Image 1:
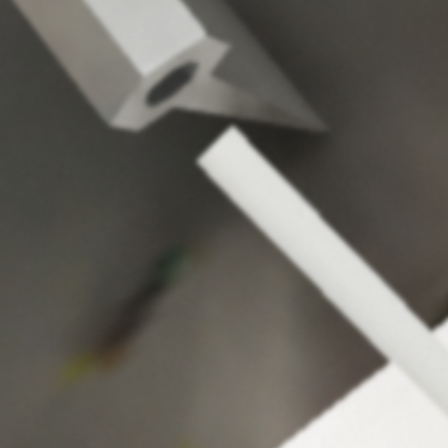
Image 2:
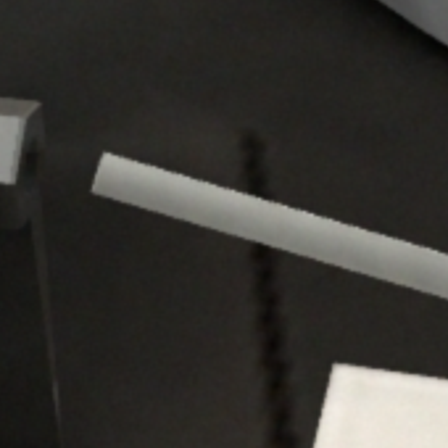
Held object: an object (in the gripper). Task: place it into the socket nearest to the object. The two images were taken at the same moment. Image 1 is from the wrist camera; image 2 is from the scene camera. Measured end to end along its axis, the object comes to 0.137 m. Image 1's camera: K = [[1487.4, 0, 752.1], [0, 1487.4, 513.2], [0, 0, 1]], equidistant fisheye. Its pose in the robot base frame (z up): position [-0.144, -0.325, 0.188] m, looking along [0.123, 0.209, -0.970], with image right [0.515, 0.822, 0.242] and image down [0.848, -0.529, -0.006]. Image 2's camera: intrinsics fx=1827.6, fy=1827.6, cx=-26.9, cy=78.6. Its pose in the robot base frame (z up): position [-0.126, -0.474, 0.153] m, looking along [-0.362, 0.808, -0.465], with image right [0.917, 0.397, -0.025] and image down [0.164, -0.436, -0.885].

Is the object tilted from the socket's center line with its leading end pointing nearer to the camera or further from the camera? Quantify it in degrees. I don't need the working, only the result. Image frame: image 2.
Nearer, 14 degrees

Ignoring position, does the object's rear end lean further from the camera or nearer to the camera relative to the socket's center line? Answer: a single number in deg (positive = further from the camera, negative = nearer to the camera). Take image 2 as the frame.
14

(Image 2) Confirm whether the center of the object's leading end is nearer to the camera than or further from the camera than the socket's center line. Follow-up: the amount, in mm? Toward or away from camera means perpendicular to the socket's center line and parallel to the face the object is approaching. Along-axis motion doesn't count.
Nearer, 0.3 mm

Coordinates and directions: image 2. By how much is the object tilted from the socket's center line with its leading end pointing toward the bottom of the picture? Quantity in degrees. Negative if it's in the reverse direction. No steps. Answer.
-10
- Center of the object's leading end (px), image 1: x=214, y=143
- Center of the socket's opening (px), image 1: x=171, y=84
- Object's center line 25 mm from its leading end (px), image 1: x=402, y=337
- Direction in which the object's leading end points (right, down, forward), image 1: [-0.62, -0.66, -0.43]
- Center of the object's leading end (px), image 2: x=98, y=172
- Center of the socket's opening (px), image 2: x=31, y=165
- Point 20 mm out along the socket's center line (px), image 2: x=223, y=188
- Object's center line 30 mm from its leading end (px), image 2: x=378, y=256
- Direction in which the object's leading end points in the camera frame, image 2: [-0.96, -0.29, 0.01]
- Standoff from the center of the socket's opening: 7.1 mm
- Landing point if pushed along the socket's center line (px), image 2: x=30, y=164
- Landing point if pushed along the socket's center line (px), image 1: x=168, y=85
